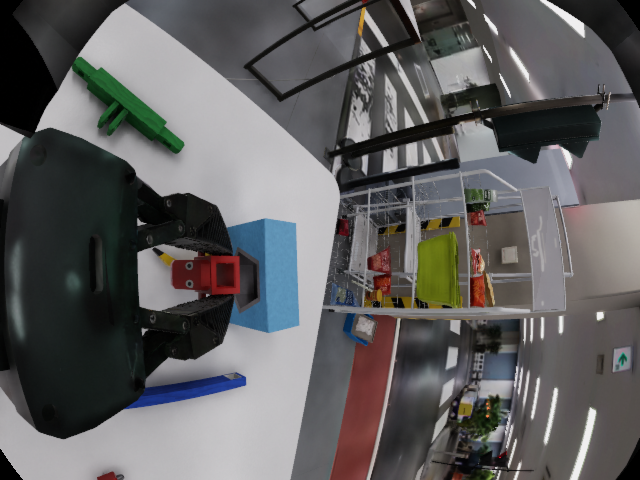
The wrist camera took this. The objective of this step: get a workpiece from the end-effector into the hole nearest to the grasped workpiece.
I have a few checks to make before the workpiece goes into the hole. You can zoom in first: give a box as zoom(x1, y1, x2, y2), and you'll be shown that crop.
zoom(140, 200, 320, 380)
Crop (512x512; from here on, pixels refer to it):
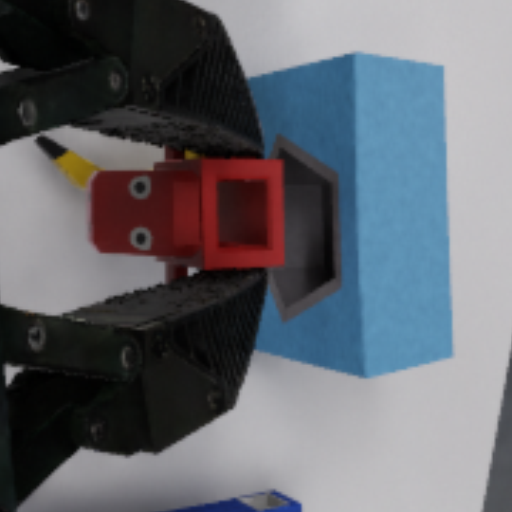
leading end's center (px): (253, 212)
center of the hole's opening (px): (298, 229)
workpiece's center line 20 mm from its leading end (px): (189, 212)
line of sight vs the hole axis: 54.3°
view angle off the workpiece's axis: 61.3°
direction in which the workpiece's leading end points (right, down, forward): [0.66, 0.06, 0.75]
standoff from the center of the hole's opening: 23.7 mm
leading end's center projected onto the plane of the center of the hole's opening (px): (319, 210)
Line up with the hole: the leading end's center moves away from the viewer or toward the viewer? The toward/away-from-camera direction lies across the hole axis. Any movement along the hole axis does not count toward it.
away
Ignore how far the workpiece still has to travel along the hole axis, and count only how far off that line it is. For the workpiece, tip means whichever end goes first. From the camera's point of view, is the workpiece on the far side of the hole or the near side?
The near side
